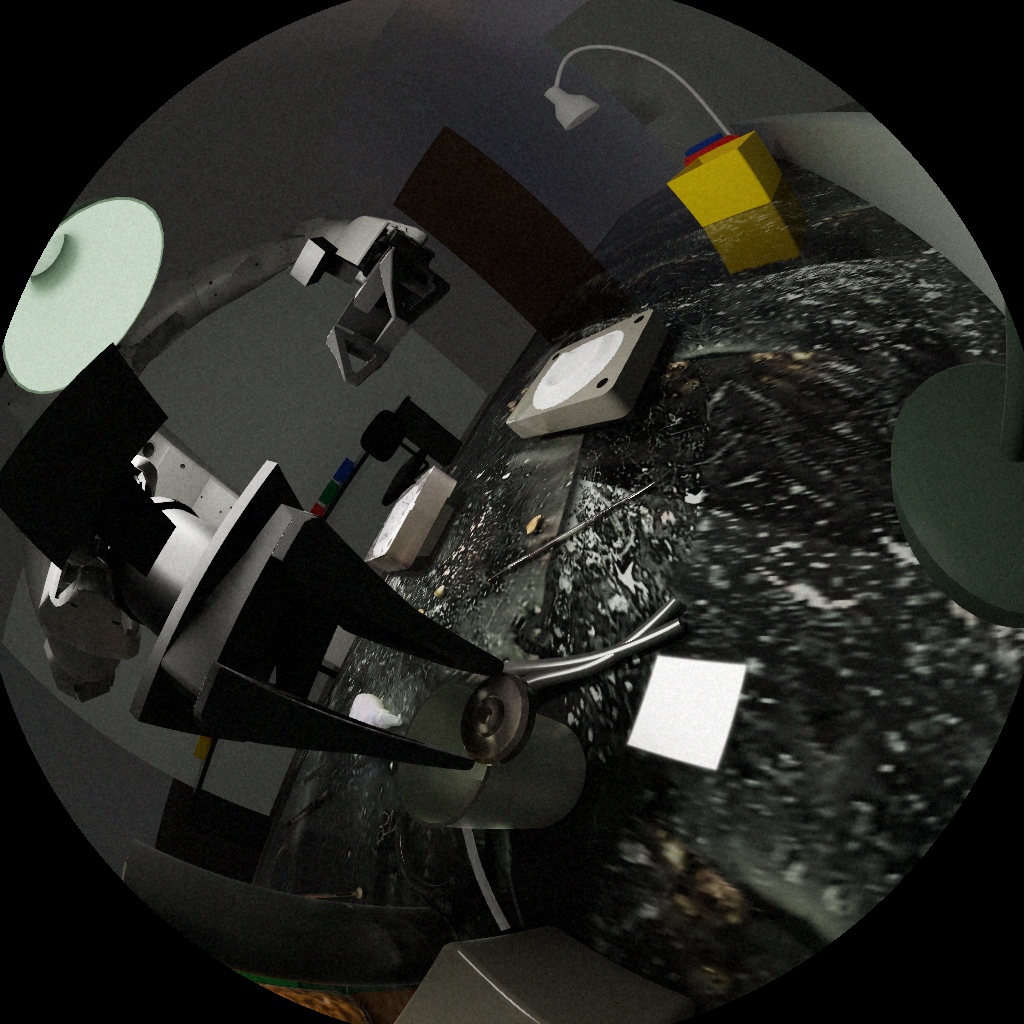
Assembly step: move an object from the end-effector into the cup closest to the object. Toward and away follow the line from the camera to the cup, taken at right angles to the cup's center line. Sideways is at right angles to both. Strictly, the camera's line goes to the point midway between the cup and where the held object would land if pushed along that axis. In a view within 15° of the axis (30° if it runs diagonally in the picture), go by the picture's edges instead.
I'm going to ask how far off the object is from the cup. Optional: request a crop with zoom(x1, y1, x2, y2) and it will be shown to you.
zoom(300, 440, 750, 890)
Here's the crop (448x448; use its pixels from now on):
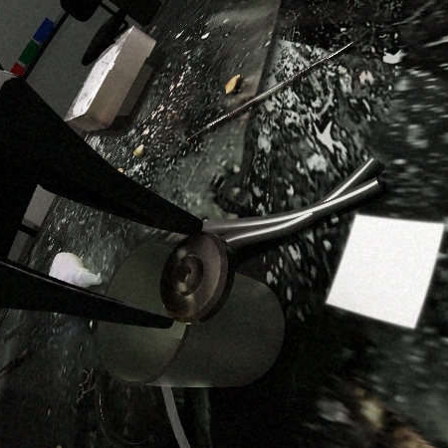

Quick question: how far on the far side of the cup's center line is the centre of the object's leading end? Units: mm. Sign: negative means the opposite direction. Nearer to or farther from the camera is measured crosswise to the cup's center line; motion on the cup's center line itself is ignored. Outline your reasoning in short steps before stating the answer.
Leading end at x=201, y=279, cup at x=138, y=311
Gap along the axis ≈ 0.5 mm
Pushed straight in, it lands at x=202, y=279
Its miss has a component of 51.8 px towards the camera
Scale that way ≈ 1.76 px/mm
Offset = 51.8 / 1.76 = 29.4 mm
=> -29.4

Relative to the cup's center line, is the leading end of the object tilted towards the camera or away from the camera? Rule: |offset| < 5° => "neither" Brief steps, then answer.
Leading end at x=201, y=279
10 mm back along its center line: x=176, y=271
If it were straight, that would be at x=177, y=271
The difference has a component of 0.3 px away from the camera
At about 2.02 px/mm, that's 0.3 / 2.02 = 0.1 mm
Its back end leans asin(0.1 / 10) = 1° that way, so its leading end points towards the camera
=> neither
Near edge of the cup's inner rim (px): x=185, y=328
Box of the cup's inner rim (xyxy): [99, 244, 189, 381]
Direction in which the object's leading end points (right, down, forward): [0.71, 0.55, 0.44]
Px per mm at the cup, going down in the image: 2.5
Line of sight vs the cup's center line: 56°
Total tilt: 1°
